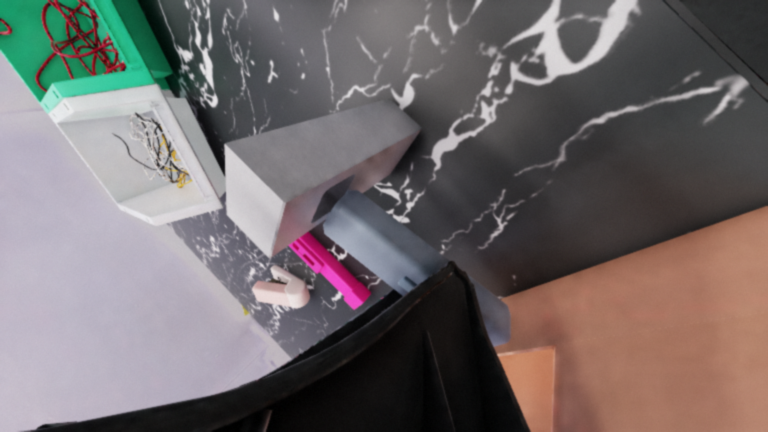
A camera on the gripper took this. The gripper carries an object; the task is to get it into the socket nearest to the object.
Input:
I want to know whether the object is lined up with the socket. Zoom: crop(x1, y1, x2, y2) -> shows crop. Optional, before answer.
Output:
crop(250, 140, 430, 320)
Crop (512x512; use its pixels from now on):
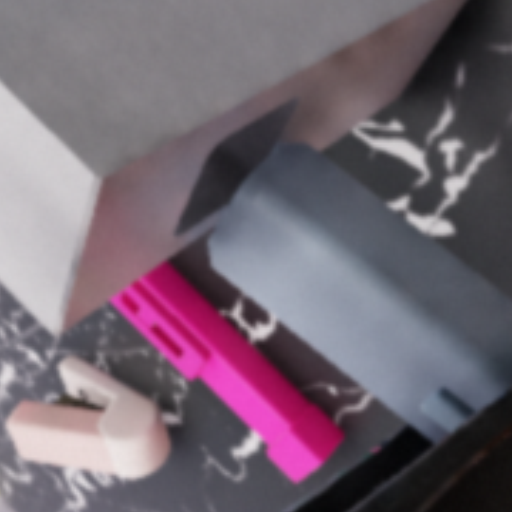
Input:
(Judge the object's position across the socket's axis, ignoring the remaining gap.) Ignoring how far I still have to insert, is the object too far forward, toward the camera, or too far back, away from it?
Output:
It's too far back.
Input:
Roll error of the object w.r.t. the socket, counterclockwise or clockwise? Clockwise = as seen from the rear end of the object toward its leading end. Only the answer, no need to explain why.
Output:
Clockwise
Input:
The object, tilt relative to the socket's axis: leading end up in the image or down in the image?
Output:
Down
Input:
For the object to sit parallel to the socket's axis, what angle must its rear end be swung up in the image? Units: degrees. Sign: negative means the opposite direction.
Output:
-6
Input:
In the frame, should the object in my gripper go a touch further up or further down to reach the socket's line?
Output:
up
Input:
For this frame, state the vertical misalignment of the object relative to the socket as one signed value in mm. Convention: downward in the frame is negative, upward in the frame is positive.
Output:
-2 mm
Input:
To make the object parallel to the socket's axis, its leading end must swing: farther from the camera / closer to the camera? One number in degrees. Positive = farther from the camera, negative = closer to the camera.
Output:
6
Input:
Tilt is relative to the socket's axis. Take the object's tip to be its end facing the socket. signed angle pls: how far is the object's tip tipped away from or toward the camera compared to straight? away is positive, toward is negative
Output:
-6°
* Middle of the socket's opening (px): [235, 169]
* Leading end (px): [245, 193]
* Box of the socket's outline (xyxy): [168, 91, 304, 243]
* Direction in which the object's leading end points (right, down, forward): [-0.79, -0.62, -0.04]
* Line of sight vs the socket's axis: 75 degrees
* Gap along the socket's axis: 1 mm
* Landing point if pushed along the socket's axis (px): [240, 188]
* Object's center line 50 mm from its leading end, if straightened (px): [472, 414]
